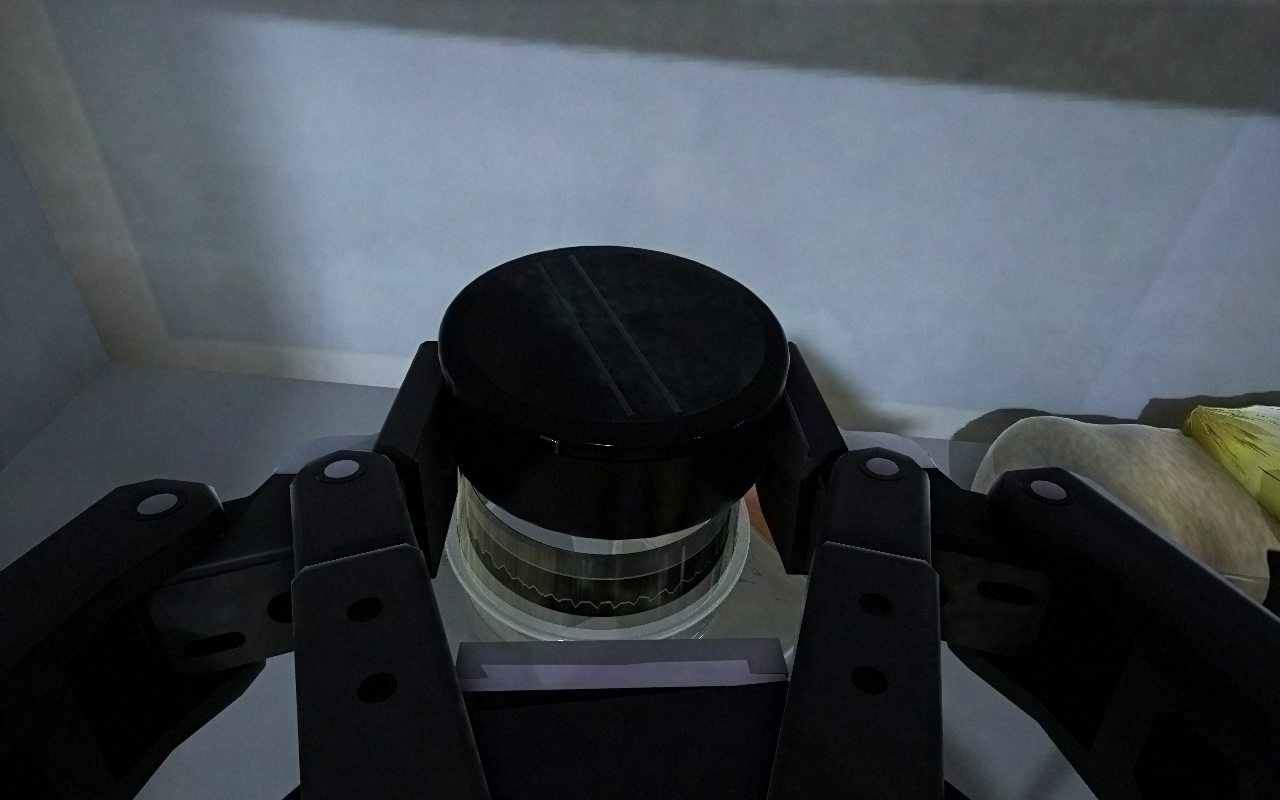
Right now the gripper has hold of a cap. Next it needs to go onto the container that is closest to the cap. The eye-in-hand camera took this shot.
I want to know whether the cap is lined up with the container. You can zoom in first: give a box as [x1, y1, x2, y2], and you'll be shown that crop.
[320, 120, 920, 720]
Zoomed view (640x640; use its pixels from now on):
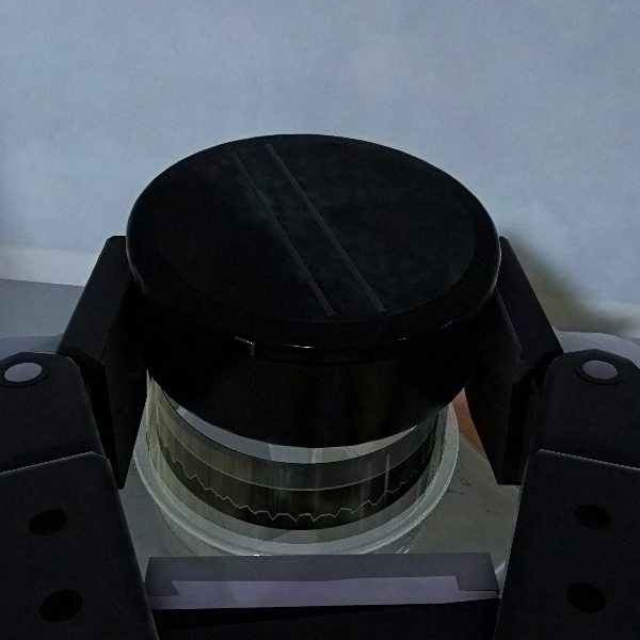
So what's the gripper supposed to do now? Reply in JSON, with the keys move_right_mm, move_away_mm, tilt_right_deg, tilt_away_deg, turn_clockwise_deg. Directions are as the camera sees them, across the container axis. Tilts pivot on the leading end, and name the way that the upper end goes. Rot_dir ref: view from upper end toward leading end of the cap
{"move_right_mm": -0.9, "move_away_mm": -4.2, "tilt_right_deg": 0, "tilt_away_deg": 0, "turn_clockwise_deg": 0}
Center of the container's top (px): x=302, y=350
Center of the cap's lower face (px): x=309, y=319
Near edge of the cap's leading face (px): x=301, y=450
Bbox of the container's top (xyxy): [146, 259, 454, 471]
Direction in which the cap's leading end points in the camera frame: [-0.07, 0.77, 0.63]
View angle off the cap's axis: 49.3 degrees
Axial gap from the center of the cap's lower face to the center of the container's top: 3.1 mm
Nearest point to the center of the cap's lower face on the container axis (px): x=303, y=336
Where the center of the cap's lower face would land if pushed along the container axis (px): x=308, y=333
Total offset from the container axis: 4.2 mm
